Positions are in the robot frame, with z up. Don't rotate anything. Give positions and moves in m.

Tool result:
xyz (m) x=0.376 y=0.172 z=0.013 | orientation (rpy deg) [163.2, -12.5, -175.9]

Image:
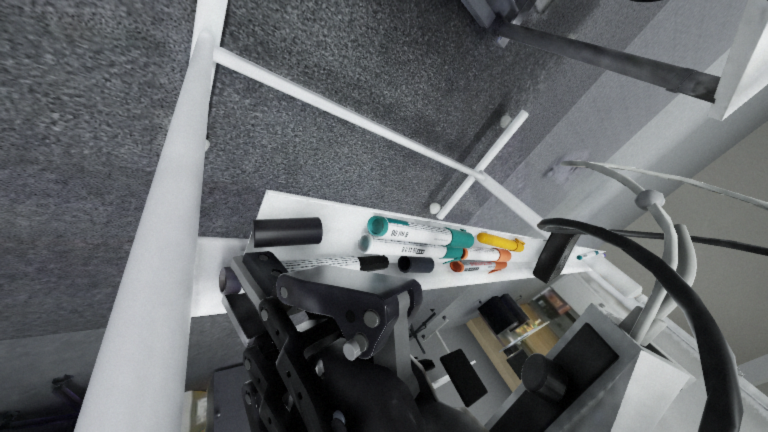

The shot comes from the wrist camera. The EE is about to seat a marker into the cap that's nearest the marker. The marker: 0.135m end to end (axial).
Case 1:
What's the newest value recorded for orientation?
[163.2, -12.5, -175.9]
